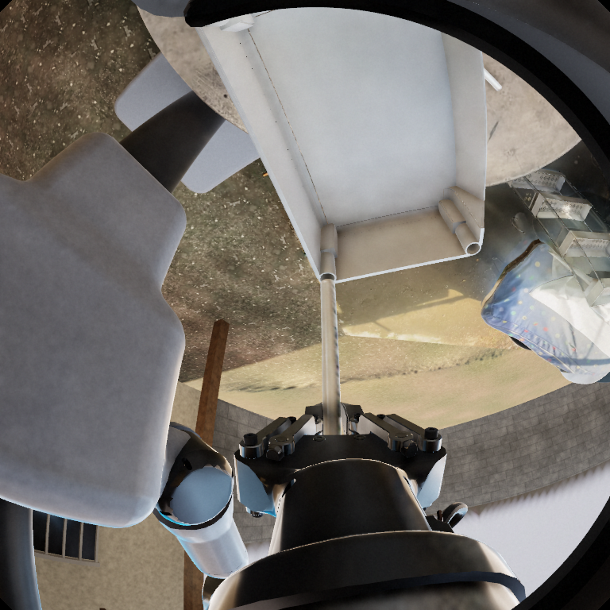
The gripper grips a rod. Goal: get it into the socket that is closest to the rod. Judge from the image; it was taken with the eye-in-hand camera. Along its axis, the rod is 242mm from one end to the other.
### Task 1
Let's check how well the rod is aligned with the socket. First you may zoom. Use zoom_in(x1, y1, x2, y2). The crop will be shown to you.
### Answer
zoom_in(280, 230, 380, 330)
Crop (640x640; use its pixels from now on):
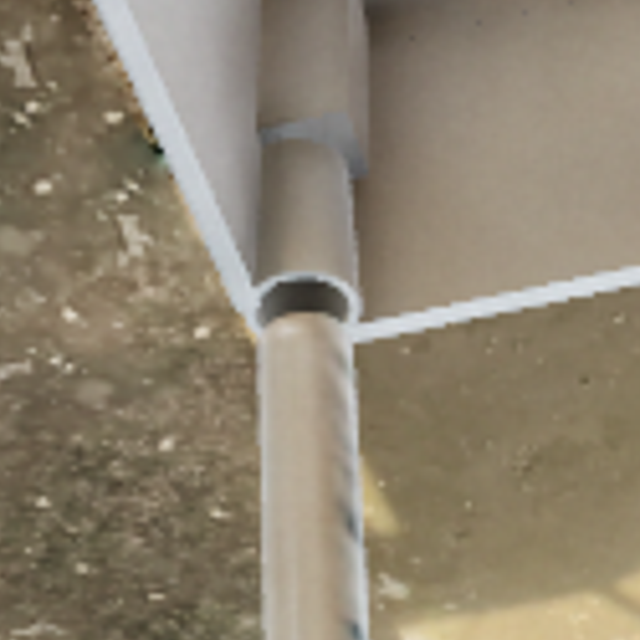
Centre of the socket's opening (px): (302, 311)
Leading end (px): (304, 340)
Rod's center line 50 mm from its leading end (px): (316, 630)
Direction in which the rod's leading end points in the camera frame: [0.01, -0.83, 0.55]
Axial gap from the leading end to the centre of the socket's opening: 9.5 mm
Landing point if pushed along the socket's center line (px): (302, 294)

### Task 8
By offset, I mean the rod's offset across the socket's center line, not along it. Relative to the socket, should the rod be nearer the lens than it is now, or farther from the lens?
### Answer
Farther

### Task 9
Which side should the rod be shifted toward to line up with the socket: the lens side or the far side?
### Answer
the far side

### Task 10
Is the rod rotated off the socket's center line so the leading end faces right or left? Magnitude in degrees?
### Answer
Right, 1°

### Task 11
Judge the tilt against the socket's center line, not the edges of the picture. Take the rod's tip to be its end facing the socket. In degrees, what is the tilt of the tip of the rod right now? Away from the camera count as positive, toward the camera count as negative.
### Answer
-4°

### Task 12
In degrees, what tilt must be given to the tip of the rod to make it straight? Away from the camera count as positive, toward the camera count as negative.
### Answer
+4°
